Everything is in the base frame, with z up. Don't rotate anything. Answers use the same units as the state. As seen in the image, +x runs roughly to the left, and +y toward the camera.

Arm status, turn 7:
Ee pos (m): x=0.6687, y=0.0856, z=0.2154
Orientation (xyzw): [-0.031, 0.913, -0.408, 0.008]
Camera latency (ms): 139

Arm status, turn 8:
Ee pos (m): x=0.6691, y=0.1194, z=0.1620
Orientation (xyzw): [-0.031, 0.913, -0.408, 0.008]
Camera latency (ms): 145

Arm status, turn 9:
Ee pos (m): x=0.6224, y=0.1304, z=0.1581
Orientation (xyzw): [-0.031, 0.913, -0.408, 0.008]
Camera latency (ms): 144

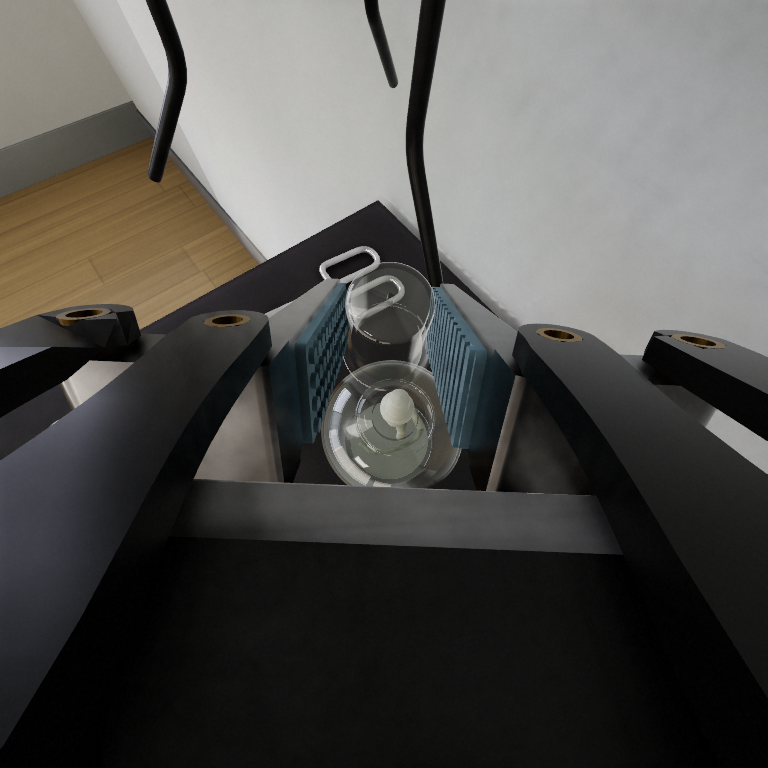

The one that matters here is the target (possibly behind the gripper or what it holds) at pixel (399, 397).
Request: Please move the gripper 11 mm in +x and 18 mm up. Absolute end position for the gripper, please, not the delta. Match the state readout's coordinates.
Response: x=0.6334, y=0.1304, z=0.1761
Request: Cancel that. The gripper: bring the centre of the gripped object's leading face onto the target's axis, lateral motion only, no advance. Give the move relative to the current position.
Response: x=-0.0085, y=0.0078, z=0.0000
